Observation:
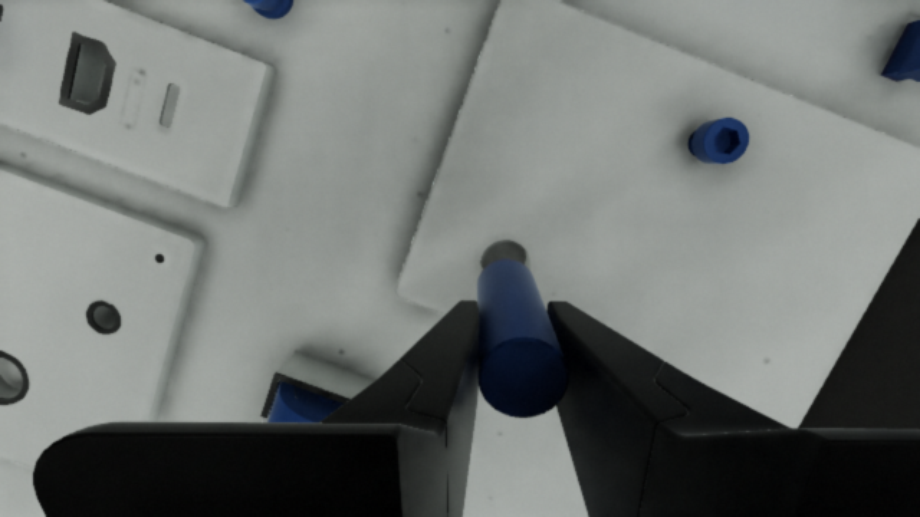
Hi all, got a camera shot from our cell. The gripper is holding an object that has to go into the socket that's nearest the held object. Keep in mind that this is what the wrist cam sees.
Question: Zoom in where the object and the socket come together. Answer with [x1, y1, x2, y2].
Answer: [400, 210, 630, 440]
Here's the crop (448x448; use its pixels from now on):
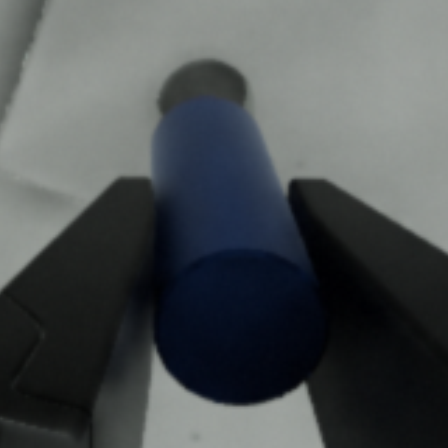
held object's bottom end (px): x=206, y=149
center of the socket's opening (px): x=205, y=108
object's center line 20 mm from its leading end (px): x=216, y=202
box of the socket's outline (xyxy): [157, 59, 254, 155]
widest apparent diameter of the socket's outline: 98 px
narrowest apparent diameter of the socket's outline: 94 px
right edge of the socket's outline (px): x=255, y=108
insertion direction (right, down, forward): [0.03, -0.19, 0.98]
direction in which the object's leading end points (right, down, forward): [0.03, -0.27, 0.96]
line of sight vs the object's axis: 19°
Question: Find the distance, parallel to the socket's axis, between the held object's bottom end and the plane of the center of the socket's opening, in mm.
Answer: Unclear when looking along the axis: probably 17 to 34 mm. A side view would help.
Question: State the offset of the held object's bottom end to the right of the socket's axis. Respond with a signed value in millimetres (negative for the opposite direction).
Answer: -1.7
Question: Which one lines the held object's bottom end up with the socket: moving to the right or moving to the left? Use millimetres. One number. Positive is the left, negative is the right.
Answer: -1.7
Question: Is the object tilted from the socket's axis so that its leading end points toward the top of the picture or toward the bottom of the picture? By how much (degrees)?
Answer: 5° up
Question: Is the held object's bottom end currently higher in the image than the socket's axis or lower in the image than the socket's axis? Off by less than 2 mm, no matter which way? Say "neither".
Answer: neither
